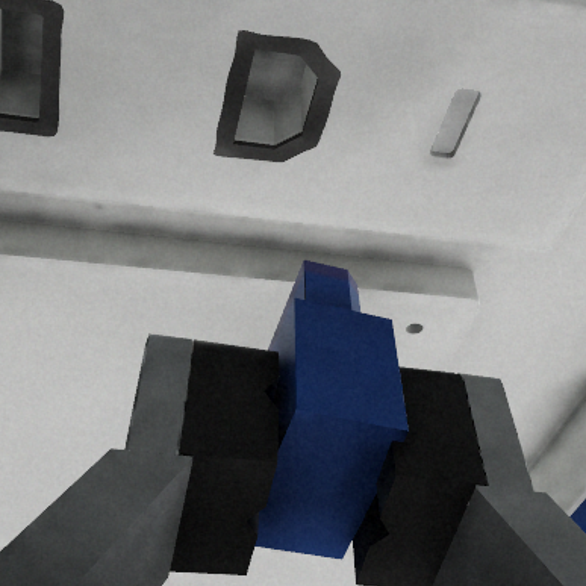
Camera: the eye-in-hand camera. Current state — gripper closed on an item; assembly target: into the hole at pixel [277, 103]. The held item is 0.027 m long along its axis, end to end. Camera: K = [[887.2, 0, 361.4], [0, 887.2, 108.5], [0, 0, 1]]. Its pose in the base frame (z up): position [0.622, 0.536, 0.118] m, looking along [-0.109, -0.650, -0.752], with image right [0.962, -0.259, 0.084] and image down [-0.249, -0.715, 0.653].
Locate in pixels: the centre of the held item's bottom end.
(313, 314)
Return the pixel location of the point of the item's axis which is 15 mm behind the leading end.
(316, 402)
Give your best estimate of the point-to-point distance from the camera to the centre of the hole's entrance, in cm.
13.1 cm
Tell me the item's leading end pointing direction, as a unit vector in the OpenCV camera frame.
[-0.08, -0.48, 0.87]
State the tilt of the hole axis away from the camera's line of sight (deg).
40.4
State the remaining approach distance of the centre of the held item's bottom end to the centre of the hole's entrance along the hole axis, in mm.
29.1 mm
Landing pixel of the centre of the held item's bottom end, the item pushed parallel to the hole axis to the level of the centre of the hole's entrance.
(305, 160)
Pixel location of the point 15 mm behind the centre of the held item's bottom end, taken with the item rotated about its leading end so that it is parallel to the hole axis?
(318, 419)
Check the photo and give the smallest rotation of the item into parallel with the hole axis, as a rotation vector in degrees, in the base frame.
[12, -3, 0]
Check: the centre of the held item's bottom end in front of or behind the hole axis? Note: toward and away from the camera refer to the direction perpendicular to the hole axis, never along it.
Behind
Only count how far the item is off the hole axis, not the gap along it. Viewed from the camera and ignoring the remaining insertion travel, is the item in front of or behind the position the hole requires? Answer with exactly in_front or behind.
behind
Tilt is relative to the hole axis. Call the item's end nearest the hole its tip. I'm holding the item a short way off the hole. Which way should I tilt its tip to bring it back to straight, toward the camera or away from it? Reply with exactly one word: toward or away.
toward
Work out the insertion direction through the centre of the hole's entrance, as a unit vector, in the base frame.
[0.00, 0.00, -1.00]
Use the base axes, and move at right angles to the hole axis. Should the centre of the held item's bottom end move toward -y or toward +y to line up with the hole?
+y
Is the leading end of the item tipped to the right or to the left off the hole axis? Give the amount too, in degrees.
0.6° right
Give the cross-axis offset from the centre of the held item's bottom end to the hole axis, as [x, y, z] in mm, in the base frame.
[-0.4, 12.6, 0.0]
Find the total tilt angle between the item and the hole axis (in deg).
12.0
